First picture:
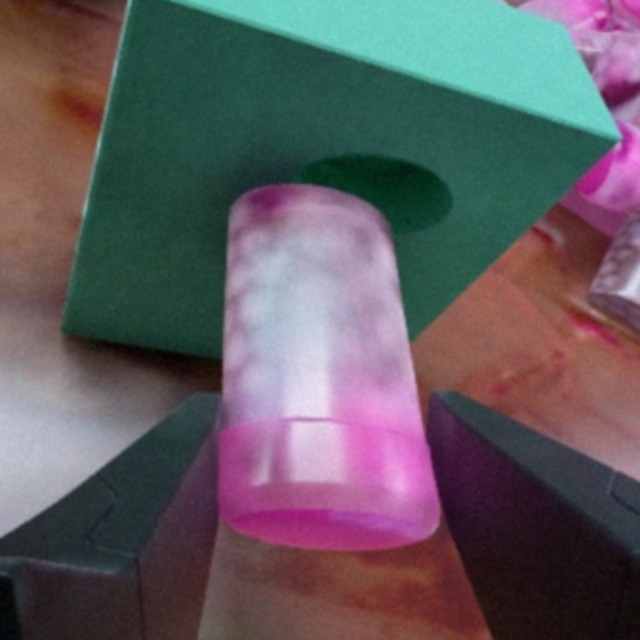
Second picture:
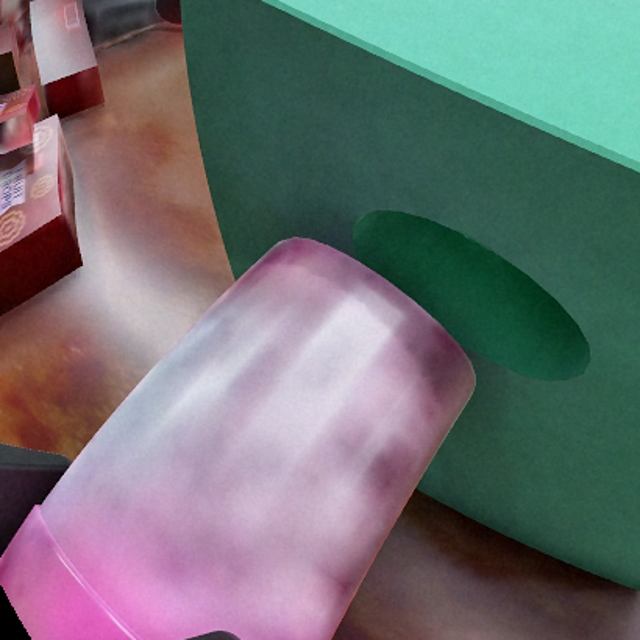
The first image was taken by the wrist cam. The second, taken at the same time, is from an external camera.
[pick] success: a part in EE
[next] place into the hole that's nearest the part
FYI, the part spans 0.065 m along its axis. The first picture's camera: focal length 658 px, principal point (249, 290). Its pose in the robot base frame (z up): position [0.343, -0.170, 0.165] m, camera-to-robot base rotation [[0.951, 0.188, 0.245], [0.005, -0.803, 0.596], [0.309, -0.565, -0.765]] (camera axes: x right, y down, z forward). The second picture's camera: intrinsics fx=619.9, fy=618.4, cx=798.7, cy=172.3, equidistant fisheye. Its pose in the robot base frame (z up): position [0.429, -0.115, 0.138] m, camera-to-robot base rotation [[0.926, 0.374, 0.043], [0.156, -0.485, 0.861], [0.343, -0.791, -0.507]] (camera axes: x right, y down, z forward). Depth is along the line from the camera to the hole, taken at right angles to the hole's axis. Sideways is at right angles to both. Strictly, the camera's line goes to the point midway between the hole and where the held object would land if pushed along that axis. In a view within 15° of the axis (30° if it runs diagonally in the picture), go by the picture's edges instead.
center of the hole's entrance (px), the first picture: (375, 194)

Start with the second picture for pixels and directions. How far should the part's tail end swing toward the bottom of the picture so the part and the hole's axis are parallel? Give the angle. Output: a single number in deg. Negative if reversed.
-1
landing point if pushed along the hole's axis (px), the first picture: (312, 200)
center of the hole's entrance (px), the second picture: (460, 294)
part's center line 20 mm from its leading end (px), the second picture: (278, 420)
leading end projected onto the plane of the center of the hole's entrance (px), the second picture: (389, 285)
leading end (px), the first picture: (313, 217)
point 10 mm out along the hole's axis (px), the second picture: (417, 349)
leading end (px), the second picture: (368, 309)

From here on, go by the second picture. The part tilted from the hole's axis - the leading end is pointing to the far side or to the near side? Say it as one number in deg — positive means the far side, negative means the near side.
-2
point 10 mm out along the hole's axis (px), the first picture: (381, 229)
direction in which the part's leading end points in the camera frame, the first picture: [0.01, -0.82, 0.57]
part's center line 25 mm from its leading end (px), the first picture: (320, 318)

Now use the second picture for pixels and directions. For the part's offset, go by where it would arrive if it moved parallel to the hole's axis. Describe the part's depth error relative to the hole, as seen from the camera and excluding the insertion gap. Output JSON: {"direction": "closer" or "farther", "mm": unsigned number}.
{"direction": "farther", "mm": 11.0}

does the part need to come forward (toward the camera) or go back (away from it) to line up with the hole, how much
forward, 11.0 mm
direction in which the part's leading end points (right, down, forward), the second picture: [0.16, -0.52, 0.84]

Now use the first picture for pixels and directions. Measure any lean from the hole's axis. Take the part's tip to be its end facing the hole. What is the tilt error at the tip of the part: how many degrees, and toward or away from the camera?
2° toward the camera

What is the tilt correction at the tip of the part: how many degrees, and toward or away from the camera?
2° away from the camera
